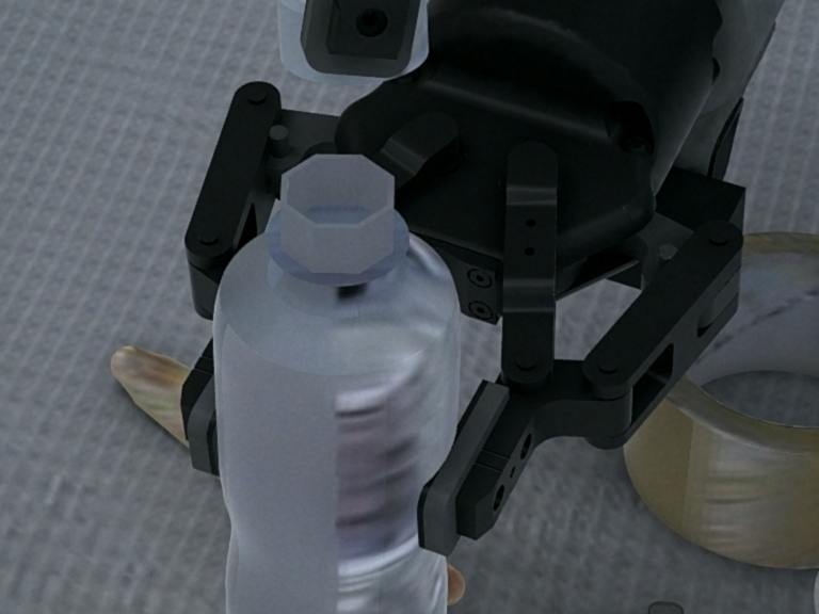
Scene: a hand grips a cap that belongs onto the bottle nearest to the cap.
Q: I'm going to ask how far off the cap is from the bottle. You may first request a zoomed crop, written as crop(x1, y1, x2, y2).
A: crop(180, 0, 540, 360)
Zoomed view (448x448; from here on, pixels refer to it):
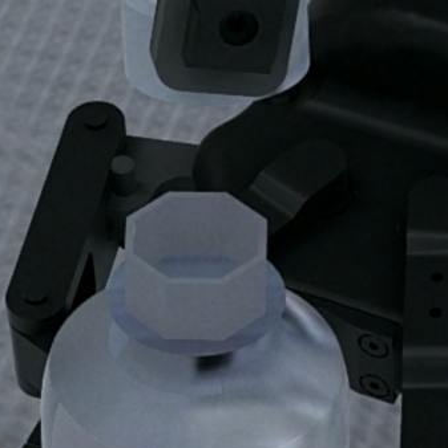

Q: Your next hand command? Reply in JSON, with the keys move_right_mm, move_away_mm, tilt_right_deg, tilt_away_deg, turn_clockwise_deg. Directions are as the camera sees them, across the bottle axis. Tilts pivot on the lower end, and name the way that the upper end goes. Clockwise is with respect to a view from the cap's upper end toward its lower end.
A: {"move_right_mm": -3.4, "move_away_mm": -14.0, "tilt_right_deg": 3, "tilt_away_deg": -13, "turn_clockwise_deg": 0}
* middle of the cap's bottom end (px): (217, 65)
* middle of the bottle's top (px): (196, 236)
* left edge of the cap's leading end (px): (125, 69)
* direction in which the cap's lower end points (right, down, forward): [0.04, 0.86, 0.50]
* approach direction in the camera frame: [-0.02, 0.74, 0.68]
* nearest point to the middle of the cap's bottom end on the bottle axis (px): (196, 116)
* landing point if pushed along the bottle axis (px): (216, 184)
